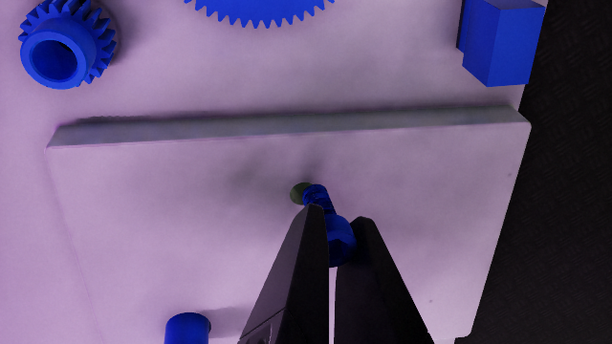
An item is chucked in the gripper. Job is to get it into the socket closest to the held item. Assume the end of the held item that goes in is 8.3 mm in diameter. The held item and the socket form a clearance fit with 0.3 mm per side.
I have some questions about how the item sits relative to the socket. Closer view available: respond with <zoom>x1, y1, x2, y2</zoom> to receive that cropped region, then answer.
<zoom>250, 130, 390, 270</zoom>
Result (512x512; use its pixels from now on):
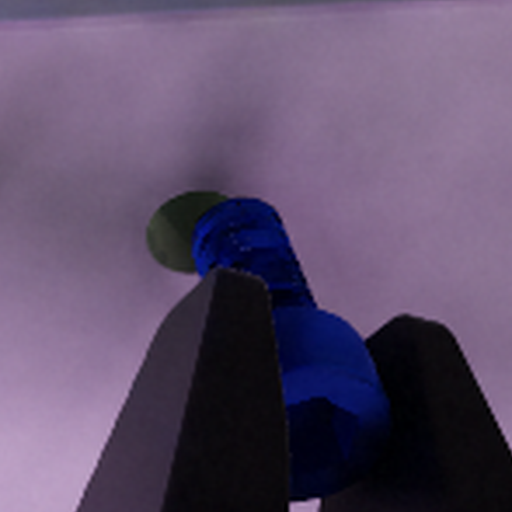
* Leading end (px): (236, 233)
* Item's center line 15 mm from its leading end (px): (268, 335)
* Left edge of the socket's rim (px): (148, 246)
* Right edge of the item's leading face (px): (282, 221)
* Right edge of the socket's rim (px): (246, 221)
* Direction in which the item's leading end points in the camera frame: [-0.16, -0.50, 0.85]
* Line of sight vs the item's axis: 35 degrees
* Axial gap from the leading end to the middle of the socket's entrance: 5 mm
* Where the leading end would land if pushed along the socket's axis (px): (227, 201)

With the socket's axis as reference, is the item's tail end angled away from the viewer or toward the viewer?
Toward

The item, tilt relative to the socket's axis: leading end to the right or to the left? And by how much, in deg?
Left, 2 degrees

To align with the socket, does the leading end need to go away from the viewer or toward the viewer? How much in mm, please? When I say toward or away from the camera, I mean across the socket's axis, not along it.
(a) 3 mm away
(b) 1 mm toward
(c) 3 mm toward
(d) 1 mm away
a

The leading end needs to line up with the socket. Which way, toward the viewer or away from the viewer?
Away
